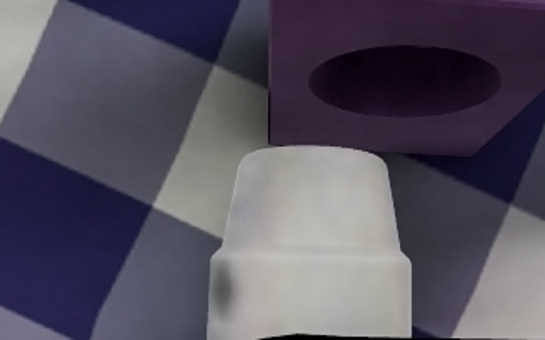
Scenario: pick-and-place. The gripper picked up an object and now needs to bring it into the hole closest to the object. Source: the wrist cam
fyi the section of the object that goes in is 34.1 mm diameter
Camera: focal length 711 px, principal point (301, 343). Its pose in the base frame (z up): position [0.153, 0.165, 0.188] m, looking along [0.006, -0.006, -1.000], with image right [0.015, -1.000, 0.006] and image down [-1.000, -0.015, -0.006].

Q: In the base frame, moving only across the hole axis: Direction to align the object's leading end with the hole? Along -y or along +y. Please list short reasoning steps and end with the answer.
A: Move right ≈ 17.0 mm, along [-0.03, -1.00, 0.07]
Move to the far side ≈ 2.0 mm, along [0.00, -0.07, -1.00]
y: 17.0 × -1.0 + 2.0 × -0.07 = -17.1 mm
=> -y

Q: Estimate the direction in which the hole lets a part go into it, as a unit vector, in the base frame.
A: [1.00, -0.03, 0.00]

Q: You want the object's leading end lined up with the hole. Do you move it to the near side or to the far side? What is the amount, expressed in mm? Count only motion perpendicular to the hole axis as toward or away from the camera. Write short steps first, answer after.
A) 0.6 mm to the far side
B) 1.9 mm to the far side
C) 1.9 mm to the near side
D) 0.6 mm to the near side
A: Leading end at (313, 155), hole at (403, 86)
Gap along the axis ≈ 14.8 mm
Pushed straight in, it lands at (316, 80)
Its miss has a component of 3.7 px to the near side
Scale that way ≈ 1.9 px/mm
Offset = 3.7 / 1.9 = 1.9 mm
=> B

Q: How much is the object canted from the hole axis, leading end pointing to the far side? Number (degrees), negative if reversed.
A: -5

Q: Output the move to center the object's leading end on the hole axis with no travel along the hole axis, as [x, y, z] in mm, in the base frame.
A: [-0.5, -17.1, -0.7]
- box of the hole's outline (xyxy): [308, 45, 502, 117]
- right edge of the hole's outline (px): (500, 88)
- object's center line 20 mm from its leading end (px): (310, 258)
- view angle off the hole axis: 70°
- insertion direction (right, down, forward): [0.05, -1.00, 0.01]
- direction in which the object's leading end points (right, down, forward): [0.02, -1.00, -0.09]
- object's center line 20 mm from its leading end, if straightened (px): (308, 257)
